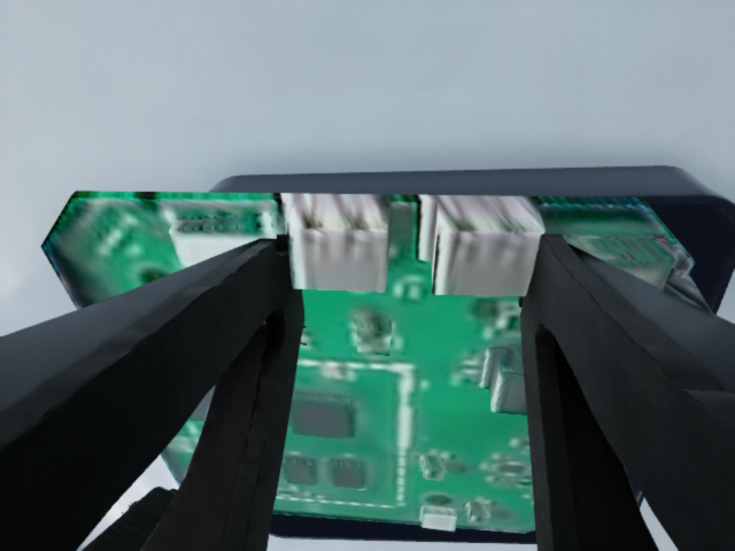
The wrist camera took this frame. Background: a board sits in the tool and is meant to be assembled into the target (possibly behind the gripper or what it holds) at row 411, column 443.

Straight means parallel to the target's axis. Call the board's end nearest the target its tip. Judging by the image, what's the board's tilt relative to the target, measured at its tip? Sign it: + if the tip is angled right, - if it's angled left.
3°

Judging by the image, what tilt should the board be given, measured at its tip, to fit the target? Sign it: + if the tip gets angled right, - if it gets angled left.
-3°

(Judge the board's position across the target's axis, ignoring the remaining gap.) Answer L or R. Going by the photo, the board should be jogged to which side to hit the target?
R

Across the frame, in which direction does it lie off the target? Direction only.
left

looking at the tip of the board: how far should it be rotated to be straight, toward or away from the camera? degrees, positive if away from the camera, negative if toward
+9°

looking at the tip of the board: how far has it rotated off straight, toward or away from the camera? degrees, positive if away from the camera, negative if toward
-9°

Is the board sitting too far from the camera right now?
No

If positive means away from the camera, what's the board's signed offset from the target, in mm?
-13.7 mm

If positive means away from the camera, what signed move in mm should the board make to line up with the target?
+13.7 mm
